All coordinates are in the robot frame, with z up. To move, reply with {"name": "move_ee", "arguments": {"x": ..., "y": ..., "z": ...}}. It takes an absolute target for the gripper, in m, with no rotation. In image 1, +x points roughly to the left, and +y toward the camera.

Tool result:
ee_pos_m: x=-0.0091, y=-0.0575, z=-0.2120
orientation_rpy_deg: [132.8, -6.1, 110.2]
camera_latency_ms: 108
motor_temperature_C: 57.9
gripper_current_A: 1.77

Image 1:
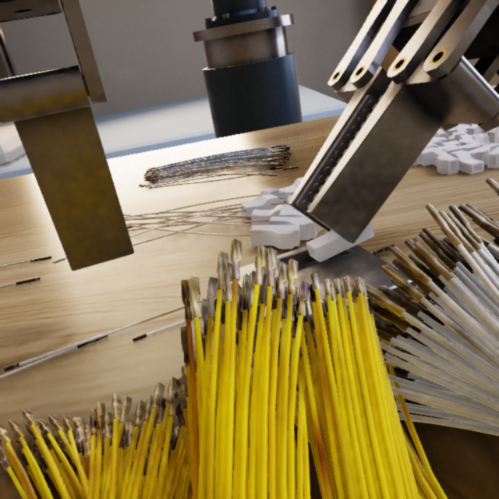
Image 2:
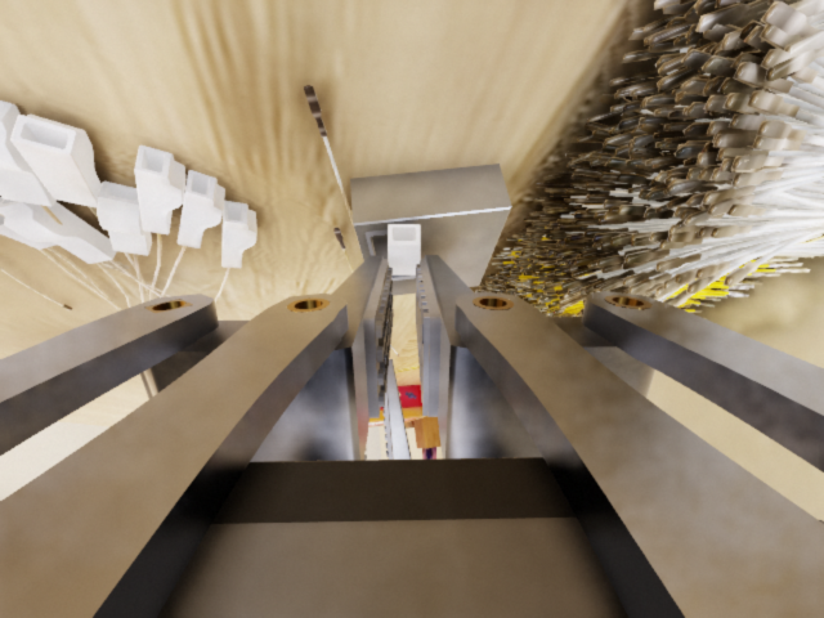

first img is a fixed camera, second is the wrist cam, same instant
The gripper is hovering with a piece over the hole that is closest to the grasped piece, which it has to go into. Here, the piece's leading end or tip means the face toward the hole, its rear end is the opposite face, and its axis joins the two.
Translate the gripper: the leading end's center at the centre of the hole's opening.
{"name": "move_ee", "arguments": {"x": 0.0049, "y": -0.0564, "z": -0.2146}}
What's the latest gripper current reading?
1.77 A
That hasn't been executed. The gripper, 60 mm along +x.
{"name": "move_ee", "arguments": {"x": 0.0509, "y": -0.0575, "z": -0.2120}}
